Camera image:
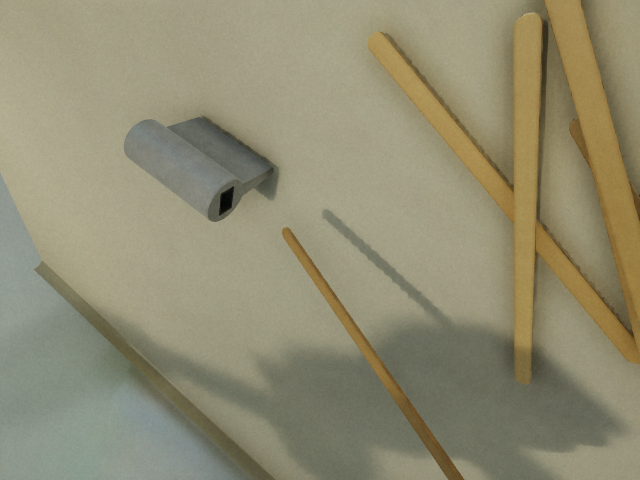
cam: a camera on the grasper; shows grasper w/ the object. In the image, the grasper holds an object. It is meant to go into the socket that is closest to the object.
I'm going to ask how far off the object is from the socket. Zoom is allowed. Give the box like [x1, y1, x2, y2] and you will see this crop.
[190, 100, 410, 320]
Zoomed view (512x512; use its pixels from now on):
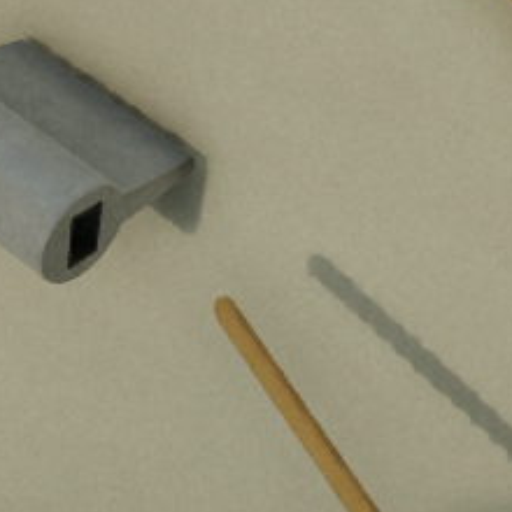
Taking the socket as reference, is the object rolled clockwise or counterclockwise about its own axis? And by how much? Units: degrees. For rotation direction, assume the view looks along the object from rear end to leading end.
Can't tell exactly from this view: somewhere between 9 deg clockwise and 23 deg counterclockwise. I'd look again from closer, or from another side.
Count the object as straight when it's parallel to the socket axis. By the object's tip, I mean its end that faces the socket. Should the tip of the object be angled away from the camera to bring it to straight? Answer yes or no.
no
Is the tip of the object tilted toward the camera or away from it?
away
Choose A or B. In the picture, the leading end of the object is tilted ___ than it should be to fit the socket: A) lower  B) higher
B
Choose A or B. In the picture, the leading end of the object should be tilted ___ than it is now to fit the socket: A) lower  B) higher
A
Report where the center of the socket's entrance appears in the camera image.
(84, 235)
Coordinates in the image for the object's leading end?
(217, 300)
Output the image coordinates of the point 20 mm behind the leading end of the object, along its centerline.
(297, 415)
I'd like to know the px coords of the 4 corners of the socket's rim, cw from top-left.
(73, 221), (99, 205), (94, 248), (70, 264)
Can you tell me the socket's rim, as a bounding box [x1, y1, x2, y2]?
[70, 205, 99, 264]
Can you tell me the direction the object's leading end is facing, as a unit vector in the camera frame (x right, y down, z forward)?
[-0.55, -0.77, 0.32]
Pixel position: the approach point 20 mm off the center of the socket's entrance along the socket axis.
(190, 313)
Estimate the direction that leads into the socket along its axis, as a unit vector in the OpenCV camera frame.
[-0.79, -0.57, 0.21]
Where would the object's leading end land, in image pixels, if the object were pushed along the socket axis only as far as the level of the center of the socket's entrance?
(99, 214)
